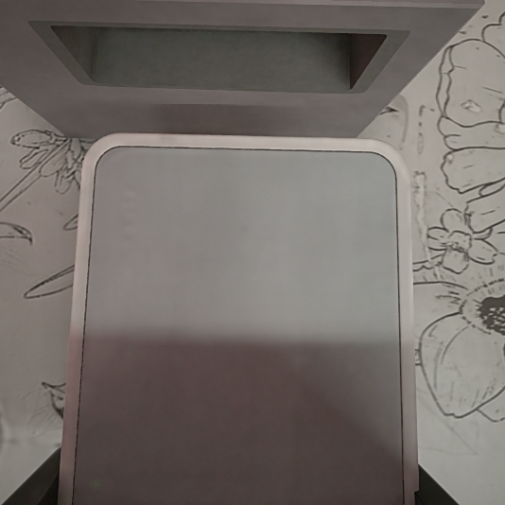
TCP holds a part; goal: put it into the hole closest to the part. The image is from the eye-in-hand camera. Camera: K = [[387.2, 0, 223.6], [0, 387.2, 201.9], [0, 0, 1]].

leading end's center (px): (243,148)
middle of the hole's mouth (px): (218,62)
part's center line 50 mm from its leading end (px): (238,373)
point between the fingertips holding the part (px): (235,472)
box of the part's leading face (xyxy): [98, 131, 394, 162]
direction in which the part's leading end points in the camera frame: [0.03, -0.99, 0.12]
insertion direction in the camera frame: [0.05, -0.99, 0.16]
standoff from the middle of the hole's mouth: 21 mm
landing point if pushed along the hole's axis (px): (247,63)
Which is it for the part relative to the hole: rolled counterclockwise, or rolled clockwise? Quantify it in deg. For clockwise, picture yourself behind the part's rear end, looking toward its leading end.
clockwise, 0.6°
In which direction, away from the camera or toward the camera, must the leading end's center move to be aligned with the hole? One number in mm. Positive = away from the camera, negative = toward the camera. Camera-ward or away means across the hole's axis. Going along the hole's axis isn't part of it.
0
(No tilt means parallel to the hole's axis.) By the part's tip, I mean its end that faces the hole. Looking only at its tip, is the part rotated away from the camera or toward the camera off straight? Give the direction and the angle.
Toward the camera, 2.2°
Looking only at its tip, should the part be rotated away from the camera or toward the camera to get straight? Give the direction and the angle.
Away from the camera, 2.2°
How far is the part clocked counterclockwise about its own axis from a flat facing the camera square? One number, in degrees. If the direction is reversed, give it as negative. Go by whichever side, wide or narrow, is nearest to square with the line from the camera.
-1.5
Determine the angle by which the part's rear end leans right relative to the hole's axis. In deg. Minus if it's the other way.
+1.0
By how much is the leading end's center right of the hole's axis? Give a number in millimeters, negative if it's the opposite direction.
+7
